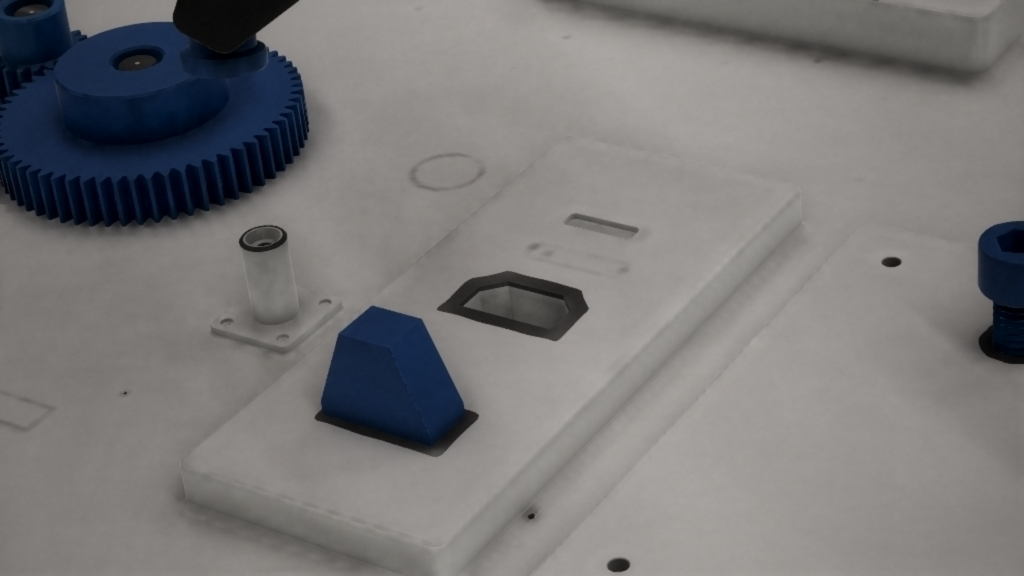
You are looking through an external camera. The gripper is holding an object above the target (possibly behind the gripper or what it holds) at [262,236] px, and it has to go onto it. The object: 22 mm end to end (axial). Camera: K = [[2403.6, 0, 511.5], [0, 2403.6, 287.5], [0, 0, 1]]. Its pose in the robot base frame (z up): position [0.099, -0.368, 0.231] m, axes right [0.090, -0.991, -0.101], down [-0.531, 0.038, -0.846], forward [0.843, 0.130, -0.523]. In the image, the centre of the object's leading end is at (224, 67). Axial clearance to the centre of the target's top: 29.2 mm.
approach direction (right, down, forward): [0.10, 0.85, 0.52]
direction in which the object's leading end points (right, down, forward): [0.03, 0.93, 0.36]
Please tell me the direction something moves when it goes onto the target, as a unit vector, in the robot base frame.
[0.00, 0.00, -1.00]
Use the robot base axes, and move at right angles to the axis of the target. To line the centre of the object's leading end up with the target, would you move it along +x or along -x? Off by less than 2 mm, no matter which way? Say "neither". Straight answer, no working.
-x
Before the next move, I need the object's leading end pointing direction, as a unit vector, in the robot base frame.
[-0.19, 0.05, -0.98]
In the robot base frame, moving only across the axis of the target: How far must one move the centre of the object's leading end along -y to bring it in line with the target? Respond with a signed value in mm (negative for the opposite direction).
+3.2
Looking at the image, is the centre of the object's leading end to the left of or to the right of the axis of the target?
left
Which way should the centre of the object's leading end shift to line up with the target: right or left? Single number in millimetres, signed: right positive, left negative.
+1.2
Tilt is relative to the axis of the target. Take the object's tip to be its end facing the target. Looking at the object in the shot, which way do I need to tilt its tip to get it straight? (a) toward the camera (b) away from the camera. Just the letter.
b
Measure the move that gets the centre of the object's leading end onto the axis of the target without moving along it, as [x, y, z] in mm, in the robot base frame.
[-7.2, -3.2, 0.0]
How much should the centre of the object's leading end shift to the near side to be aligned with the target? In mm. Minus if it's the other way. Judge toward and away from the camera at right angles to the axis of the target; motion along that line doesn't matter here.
+7.8
